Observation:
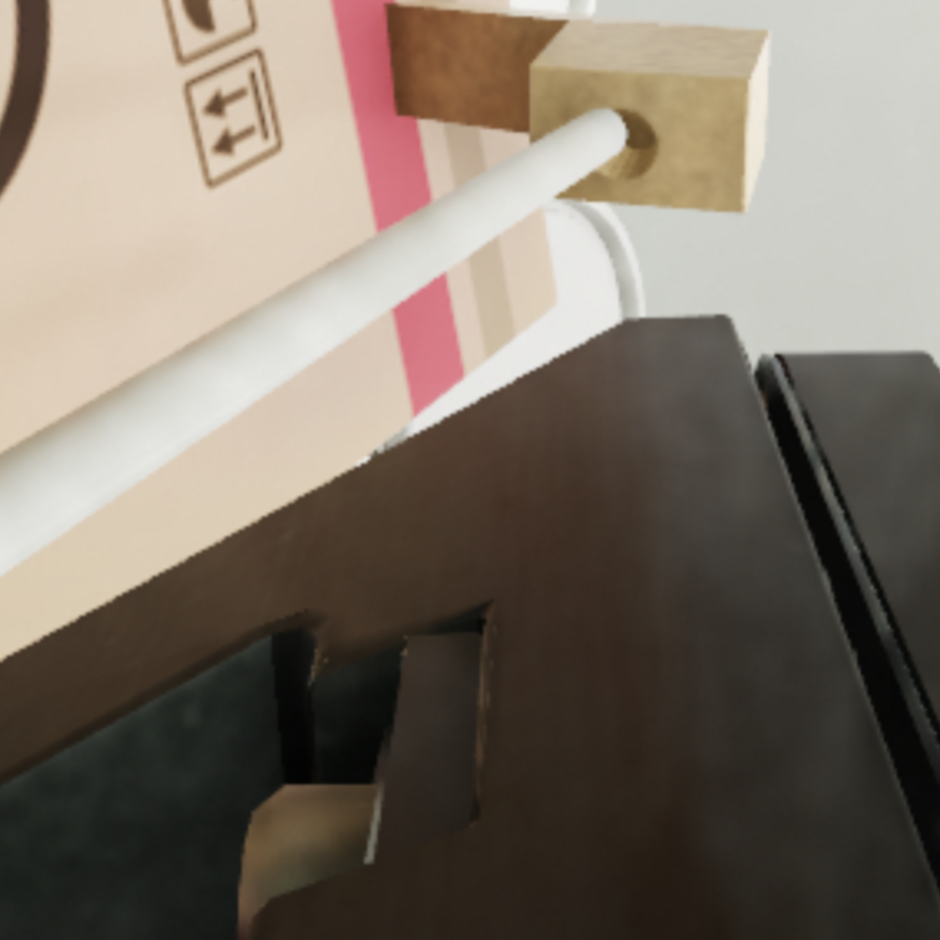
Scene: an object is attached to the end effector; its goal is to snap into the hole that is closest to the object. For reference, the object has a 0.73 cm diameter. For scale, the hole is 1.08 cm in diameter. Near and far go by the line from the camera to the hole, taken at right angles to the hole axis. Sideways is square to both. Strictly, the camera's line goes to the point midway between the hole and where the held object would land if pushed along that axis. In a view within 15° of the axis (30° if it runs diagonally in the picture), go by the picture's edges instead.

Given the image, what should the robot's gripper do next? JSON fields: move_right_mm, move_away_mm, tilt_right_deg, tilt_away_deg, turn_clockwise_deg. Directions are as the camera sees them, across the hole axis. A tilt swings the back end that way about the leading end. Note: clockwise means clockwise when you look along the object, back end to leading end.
{"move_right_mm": 3.2, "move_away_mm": 1.0, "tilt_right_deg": 9, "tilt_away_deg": 1, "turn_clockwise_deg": 0}
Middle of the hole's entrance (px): (620, 145)
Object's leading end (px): (602, 132)
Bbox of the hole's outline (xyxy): [584, 109, 658, 180]
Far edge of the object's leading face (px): (589, 153)
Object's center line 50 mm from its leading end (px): (467, 217)
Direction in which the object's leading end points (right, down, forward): [0.39, -0.19, 0.90]
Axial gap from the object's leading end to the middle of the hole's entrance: 2.5 mm
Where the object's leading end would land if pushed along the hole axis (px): (605, 127)
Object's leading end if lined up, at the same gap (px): (617, 150)
